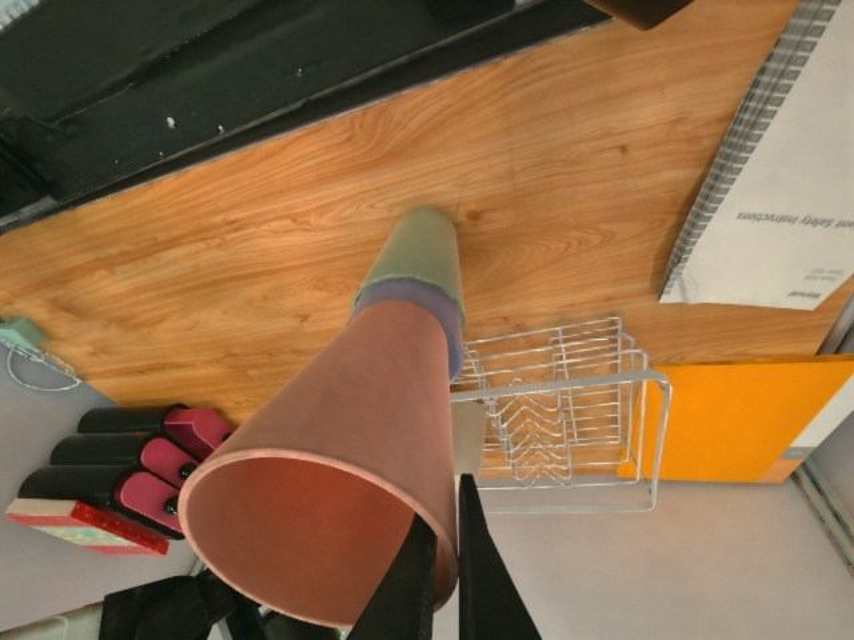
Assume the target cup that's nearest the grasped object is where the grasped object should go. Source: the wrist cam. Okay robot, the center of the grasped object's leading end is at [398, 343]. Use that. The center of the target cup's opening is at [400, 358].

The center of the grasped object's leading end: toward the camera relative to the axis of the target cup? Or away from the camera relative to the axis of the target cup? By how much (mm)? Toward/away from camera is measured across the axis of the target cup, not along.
25.0 mm toward

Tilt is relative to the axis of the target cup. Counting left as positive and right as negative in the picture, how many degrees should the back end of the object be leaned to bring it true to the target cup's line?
-5°

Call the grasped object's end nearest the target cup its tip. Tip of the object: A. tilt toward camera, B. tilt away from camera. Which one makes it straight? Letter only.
A

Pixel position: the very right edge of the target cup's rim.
[458, 370]

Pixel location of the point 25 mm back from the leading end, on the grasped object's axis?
[390, 365]

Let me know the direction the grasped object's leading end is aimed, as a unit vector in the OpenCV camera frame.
[0.13, -0.45, 0.88]

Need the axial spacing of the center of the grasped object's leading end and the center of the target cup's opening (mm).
8.7

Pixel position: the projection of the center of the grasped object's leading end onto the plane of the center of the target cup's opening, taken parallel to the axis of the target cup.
[401, 333]

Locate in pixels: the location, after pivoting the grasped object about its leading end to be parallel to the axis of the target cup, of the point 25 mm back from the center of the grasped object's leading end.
[391, 375]
